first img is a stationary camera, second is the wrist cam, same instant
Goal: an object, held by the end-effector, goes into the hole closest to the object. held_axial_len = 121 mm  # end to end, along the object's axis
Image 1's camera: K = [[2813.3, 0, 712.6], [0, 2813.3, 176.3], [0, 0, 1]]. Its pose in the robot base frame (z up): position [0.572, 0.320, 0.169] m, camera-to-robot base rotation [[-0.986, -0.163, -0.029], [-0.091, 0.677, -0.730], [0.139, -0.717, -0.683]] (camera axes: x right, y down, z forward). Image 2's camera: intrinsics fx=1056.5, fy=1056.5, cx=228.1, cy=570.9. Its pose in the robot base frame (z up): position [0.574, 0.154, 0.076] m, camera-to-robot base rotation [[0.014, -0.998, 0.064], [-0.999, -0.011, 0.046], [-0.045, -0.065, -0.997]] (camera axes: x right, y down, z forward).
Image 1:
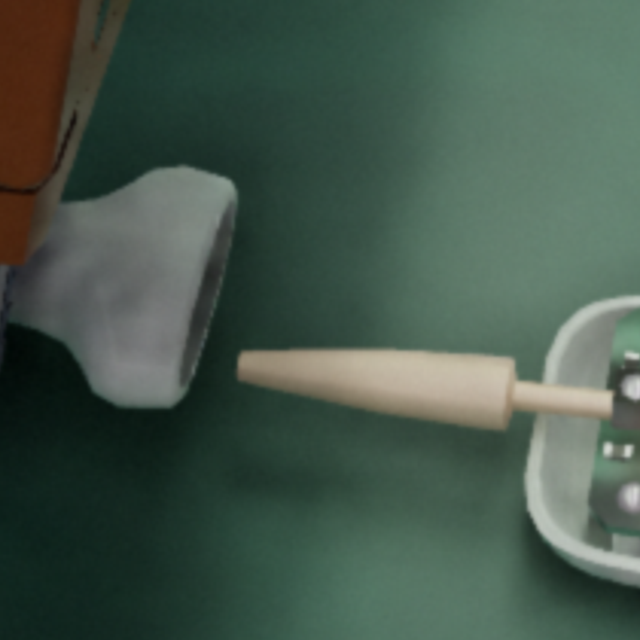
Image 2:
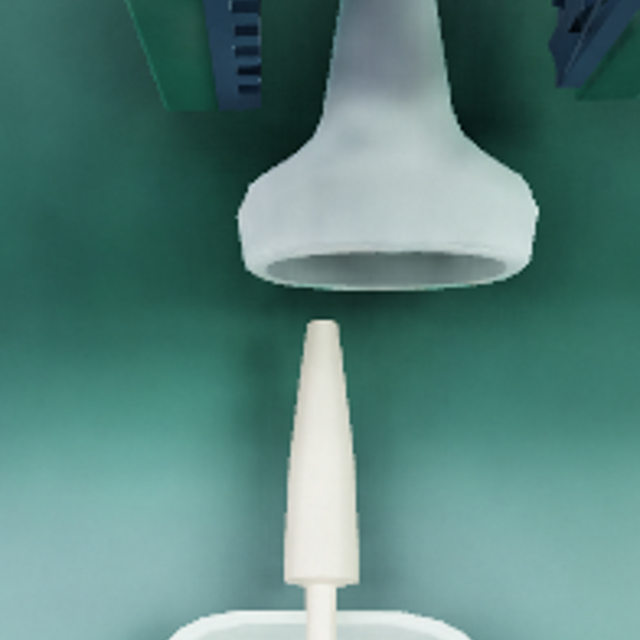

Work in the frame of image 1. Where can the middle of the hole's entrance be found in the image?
(206, 291)
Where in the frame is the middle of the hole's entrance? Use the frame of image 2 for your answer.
(385, 268)
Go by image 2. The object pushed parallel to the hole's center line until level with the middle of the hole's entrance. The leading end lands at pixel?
(322, 279)
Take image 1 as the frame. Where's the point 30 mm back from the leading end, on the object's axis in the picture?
(569, 401)
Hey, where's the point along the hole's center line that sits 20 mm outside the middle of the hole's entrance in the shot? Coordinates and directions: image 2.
(384, 484)
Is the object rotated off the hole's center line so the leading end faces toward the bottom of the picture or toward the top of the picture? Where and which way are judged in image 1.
down
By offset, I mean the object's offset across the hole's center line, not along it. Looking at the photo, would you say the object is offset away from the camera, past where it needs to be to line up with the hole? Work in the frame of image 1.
No
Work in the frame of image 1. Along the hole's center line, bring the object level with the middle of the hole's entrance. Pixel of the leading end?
(192, 358)
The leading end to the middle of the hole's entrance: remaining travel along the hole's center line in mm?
4.4 mm
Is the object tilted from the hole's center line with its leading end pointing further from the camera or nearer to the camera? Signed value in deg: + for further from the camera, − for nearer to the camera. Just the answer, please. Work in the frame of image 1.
3
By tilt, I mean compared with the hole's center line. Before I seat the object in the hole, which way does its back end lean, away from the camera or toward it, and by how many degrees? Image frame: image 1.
Toward the camera, by 3 degrees.
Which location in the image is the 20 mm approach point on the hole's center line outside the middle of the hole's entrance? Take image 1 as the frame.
(423, 327)
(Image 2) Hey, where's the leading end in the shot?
(322, 325)
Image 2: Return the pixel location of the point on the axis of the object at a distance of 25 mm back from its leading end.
(321, 586)
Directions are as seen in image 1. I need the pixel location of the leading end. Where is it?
(240, 365)
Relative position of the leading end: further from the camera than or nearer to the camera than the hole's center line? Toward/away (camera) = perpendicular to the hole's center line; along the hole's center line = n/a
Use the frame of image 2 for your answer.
further
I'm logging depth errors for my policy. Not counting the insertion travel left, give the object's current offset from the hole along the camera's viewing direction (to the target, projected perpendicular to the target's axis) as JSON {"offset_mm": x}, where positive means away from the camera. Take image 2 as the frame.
{"offset_mm": 2.5}
